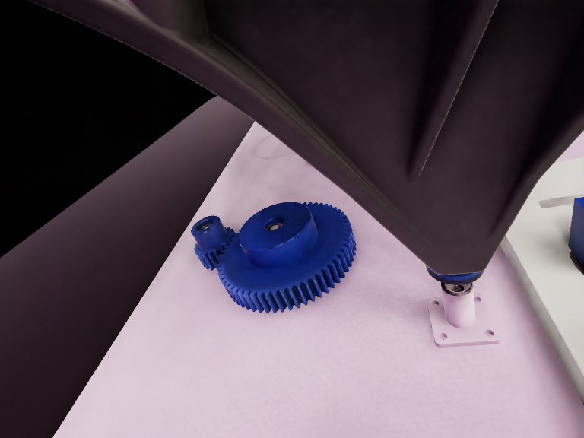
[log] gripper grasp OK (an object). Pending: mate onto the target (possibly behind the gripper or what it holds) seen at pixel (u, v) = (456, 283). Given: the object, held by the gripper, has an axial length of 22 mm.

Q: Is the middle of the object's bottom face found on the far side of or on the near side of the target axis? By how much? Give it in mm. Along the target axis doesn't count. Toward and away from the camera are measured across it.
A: near side, 0.4 mm
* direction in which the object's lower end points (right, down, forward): [0.28, 0.79, 0.55]
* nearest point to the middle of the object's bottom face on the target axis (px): (455, 265)
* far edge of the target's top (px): (455, 272)
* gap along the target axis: 7.0 mm
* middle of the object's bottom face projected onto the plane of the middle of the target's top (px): (456, 284)
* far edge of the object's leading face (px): (452, 248)

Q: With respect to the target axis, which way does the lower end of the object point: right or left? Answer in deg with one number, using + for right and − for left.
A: -3.0

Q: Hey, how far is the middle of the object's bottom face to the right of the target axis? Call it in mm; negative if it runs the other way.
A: -0.3
